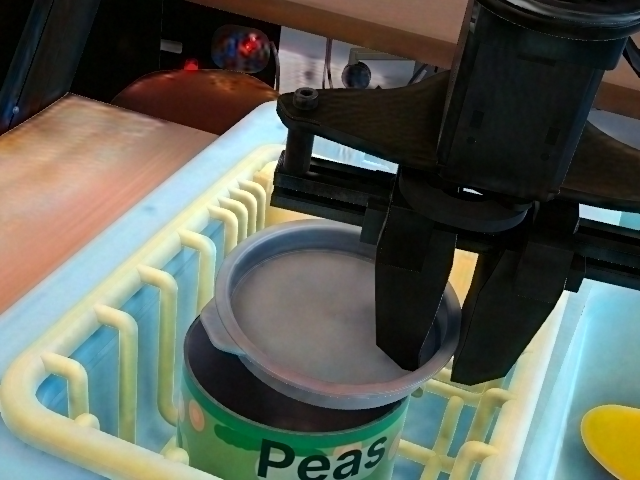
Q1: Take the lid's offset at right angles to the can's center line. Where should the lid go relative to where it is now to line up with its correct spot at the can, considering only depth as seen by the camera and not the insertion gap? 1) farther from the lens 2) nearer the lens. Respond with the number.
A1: 2

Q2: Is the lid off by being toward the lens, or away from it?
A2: Away from the lens, 2 mm.

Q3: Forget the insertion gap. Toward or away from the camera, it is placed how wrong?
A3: Too far away from the camera

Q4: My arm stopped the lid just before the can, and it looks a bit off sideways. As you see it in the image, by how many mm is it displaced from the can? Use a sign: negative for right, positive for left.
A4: -8 mm

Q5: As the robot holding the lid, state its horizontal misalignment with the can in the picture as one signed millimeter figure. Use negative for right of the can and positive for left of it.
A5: -8 mm

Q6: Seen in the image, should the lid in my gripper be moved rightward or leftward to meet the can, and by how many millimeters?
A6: Leftward, 8 mm

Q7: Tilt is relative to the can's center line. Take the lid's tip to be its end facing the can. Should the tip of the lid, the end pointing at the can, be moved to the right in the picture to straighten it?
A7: Yes

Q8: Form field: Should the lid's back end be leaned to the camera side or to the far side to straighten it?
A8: The back end should be leaned 8.9° to the far side.

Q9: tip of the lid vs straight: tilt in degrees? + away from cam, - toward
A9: +8.9°
